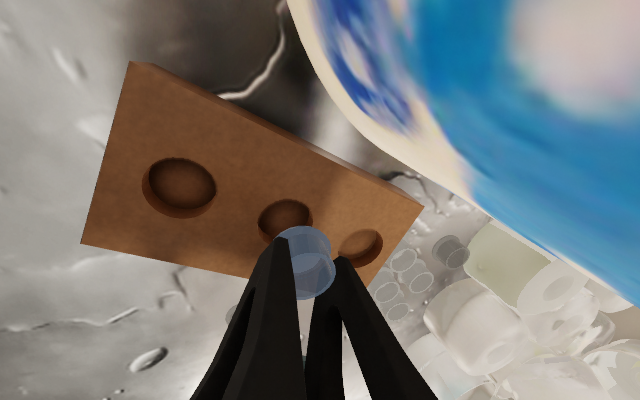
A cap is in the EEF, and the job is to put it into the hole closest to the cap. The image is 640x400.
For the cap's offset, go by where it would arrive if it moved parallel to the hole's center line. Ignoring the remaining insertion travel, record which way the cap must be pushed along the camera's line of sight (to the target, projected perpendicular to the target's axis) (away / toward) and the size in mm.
Away, 3.2 mm

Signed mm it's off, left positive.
-1.9 mm
